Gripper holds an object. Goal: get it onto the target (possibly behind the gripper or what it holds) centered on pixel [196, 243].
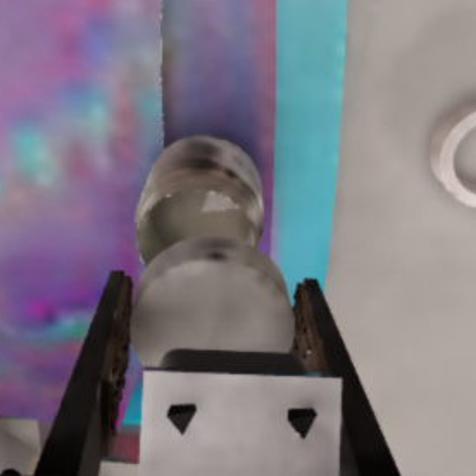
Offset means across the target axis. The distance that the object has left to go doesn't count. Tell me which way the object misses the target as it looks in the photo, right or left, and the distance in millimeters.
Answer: Right, 7.3 millimeters
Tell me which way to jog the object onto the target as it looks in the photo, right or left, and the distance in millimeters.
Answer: Left, 7.3 millimeters
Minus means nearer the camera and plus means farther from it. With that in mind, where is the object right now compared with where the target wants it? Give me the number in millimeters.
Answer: +3.3 mm
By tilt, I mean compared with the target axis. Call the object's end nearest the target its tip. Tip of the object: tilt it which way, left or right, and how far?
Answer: 3.4° to the right
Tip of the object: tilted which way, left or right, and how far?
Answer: 3.4° to the left
